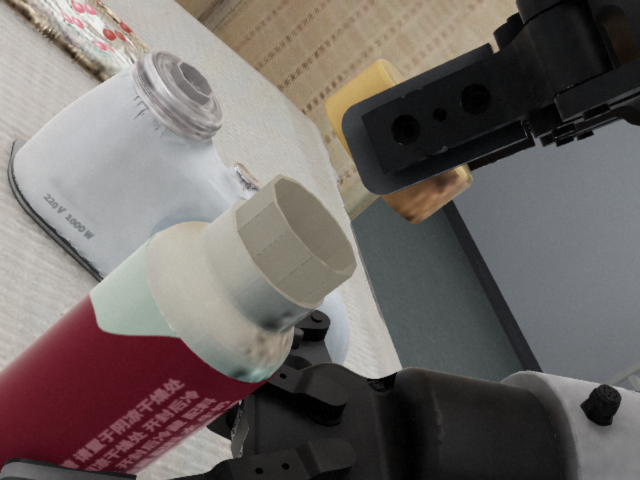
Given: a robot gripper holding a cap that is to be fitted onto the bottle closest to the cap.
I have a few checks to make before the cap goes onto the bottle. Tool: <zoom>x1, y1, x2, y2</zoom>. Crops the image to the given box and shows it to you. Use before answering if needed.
<zoom>170, 10, 490, 330</zoom>
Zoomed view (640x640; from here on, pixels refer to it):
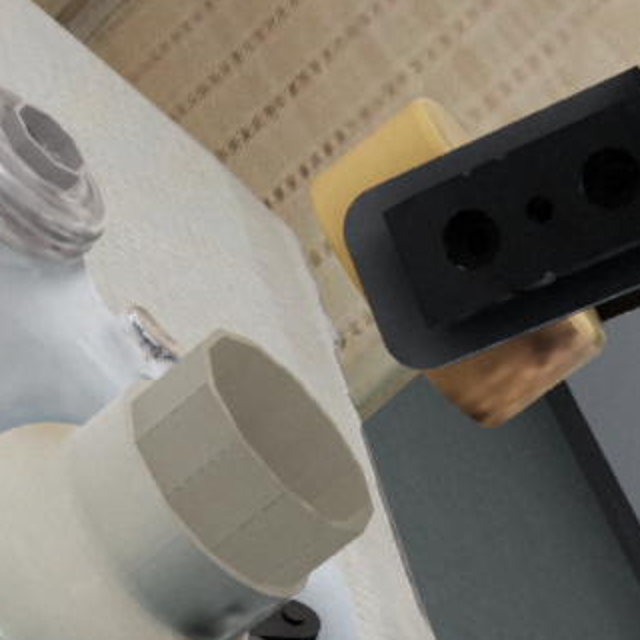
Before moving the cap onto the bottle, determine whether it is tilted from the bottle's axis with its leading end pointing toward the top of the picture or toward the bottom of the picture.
up
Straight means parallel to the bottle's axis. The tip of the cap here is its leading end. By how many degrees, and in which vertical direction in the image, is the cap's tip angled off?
2.3° up
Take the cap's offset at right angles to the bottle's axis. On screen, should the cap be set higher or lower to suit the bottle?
lower
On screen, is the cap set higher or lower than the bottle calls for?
higher
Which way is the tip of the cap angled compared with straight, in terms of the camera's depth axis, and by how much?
Toward the camera, 3.3°
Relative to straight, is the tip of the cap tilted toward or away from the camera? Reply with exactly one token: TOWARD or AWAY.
TOWARD
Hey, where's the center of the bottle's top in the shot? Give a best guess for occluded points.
[291, 429]
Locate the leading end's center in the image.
[405, 304]
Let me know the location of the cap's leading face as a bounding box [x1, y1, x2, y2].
[307, 181, 497, 430]
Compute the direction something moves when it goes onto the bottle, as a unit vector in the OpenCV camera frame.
[-0.73, 0.59, 0.35]
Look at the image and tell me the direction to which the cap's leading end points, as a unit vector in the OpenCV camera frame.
[-0.77, 0.57, 0.29]
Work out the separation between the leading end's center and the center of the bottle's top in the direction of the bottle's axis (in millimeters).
23
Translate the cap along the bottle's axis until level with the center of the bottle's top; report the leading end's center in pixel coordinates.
[276, 410]
